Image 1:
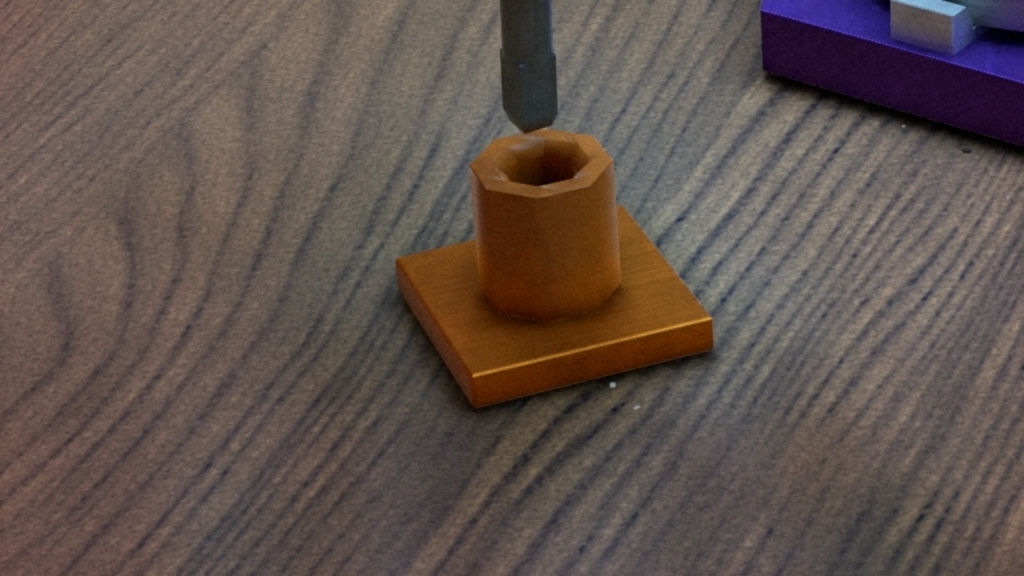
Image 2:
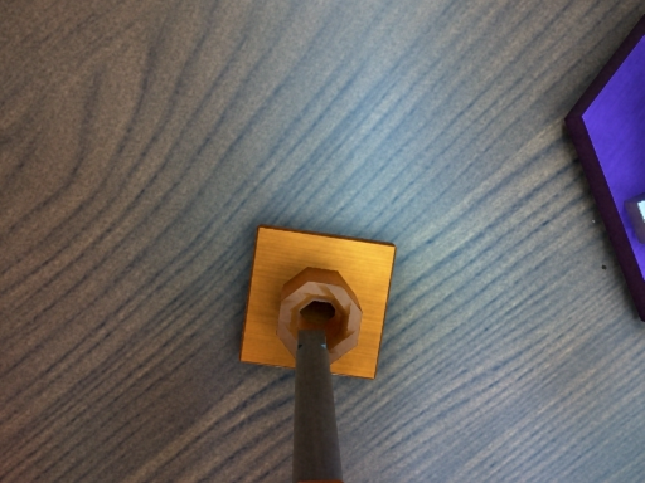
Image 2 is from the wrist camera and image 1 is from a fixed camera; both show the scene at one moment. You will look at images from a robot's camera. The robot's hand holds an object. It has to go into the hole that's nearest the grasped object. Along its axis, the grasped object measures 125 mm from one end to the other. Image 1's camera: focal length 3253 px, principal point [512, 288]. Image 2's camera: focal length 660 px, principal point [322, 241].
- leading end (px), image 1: [531, 123]
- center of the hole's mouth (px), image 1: [541, 162]
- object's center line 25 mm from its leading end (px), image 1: [526, 9]
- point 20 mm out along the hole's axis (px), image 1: [534, 70]
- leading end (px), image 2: [311, 339]
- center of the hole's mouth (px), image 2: [319, 323]
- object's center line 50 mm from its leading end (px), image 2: [314, 412]
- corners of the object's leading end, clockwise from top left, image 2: [299, 328], [322, 327], [323, 349], [300, 350]
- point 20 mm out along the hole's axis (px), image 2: [320, 340]
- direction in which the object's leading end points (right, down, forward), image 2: [-0.03, -0.19, 0.98]
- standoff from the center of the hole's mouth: 0.0102 m
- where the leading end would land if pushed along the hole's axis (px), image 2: [311, 330]
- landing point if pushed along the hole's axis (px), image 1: [534, 170]
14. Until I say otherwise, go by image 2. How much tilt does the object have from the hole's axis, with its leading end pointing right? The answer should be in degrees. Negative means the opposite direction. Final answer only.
0
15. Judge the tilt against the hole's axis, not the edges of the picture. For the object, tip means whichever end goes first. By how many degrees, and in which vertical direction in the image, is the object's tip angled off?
4° up
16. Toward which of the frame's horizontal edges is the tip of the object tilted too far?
Toward the top edge
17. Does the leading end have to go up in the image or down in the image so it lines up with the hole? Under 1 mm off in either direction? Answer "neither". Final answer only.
up
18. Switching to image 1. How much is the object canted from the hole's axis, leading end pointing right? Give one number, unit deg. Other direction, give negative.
-2
